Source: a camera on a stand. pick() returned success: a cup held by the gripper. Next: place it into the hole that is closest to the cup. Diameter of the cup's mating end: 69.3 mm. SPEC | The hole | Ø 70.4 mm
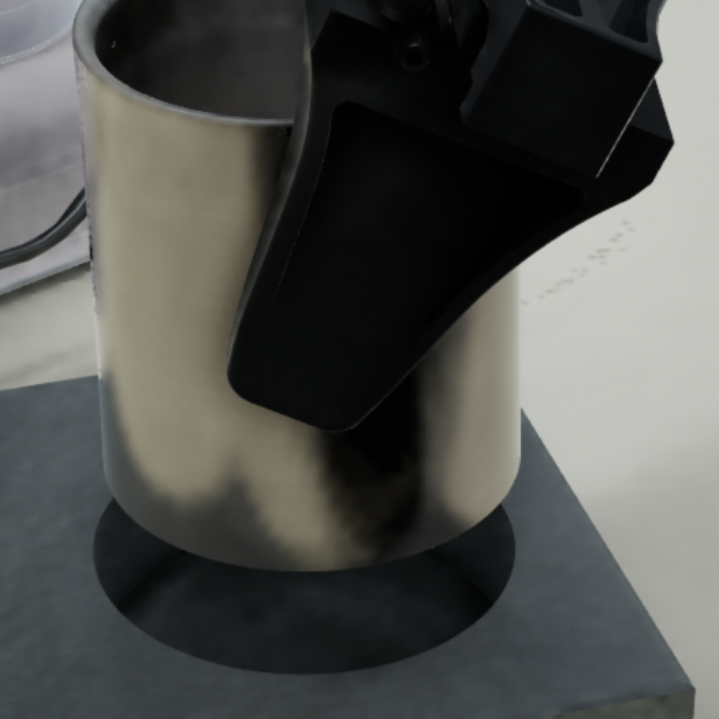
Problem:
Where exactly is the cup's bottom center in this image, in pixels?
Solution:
(311, 451)

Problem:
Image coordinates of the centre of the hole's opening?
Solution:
(303, 543)

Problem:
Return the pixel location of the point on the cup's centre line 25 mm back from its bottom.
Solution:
(307, 322)

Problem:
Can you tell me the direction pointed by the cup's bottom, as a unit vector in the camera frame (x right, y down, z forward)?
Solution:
[0.04, 0.85, 0.52]

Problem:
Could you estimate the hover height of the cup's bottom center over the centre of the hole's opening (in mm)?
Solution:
14.3

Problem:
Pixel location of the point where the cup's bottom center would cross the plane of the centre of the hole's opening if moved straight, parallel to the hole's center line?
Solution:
(312, 521)

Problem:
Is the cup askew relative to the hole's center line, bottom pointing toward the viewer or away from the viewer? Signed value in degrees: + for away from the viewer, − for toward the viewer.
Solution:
-1

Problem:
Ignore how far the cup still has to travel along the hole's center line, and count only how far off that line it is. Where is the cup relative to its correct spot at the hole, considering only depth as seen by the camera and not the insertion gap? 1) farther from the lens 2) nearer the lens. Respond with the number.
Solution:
1

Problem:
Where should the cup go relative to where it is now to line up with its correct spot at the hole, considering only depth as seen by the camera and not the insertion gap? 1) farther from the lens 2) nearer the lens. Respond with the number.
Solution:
2

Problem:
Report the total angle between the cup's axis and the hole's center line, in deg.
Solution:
2

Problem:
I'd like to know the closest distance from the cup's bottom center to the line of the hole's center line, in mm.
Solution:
6.6
